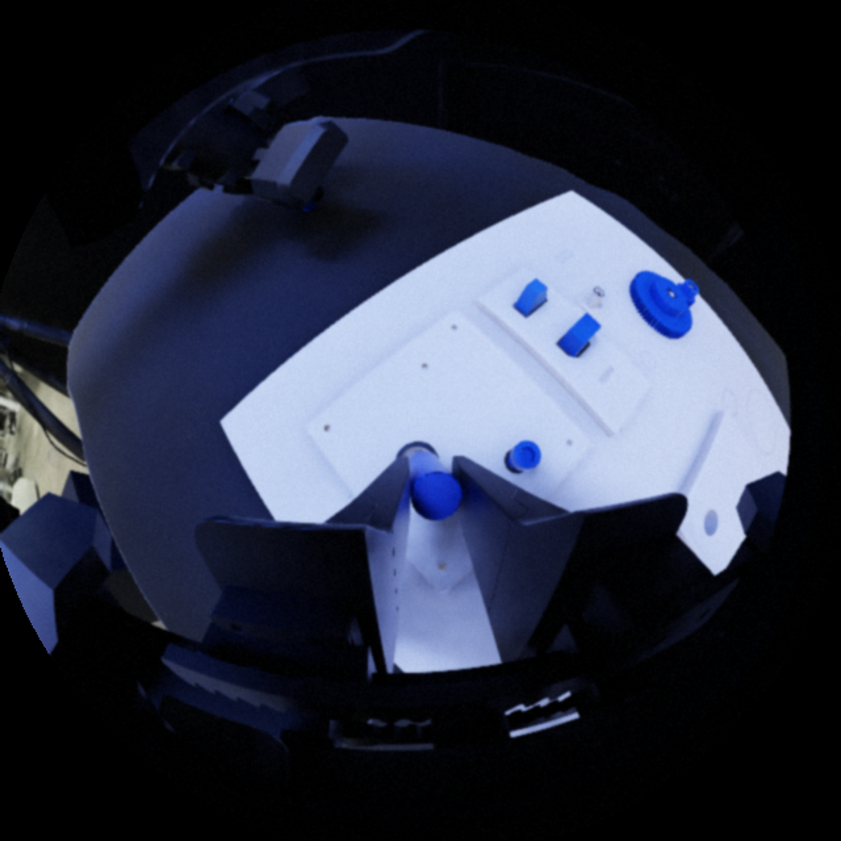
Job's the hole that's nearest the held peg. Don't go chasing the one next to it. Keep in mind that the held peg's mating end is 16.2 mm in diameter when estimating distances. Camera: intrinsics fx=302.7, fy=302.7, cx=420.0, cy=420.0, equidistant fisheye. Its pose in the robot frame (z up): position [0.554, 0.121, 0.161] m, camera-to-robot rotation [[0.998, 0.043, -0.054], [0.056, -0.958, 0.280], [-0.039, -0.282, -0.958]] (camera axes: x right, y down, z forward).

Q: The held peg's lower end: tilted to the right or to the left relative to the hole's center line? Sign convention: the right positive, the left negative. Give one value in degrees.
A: -6
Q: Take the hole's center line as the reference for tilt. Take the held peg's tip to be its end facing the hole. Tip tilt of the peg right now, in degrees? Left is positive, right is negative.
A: +6°
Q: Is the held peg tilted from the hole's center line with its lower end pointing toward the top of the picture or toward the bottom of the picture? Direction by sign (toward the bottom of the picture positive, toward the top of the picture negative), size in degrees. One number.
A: -18
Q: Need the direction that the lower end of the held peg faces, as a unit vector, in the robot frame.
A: [-0.12, 0.30, -0.95]
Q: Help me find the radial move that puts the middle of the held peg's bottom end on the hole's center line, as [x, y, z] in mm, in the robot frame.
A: [-3.8, 2.4, 0.0]
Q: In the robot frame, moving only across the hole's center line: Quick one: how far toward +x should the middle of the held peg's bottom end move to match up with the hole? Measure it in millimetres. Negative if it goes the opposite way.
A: -3.8
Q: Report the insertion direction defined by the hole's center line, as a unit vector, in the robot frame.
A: [0.00, 0.00, -1.00]
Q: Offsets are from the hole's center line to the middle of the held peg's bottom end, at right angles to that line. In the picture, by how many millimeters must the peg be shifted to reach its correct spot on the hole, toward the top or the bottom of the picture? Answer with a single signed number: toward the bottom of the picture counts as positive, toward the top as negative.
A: -2.6 mm
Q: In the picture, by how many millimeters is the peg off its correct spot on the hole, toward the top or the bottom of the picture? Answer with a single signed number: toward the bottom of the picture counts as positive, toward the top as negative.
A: +2.6 mm
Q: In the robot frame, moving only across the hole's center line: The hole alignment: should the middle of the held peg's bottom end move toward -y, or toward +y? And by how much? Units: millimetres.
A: +y, 2.4 mm
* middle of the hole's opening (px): (417, 463)
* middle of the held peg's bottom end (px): (424, 467)
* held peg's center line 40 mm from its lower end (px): (433, 488)
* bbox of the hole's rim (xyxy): [399, 446, 434, 481]
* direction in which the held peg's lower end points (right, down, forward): [-0.06, -0.02, 1.00]
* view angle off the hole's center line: 9 degrees
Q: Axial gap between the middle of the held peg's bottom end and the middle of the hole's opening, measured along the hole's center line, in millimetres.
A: Hard to tell when looking along the axis: probably 0 to 9 mm. A look from the side would settle it.
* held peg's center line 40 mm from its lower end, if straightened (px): (421, 452)
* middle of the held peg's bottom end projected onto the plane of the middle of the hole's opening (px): (424, 468)
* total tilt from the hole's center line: 19 degrees
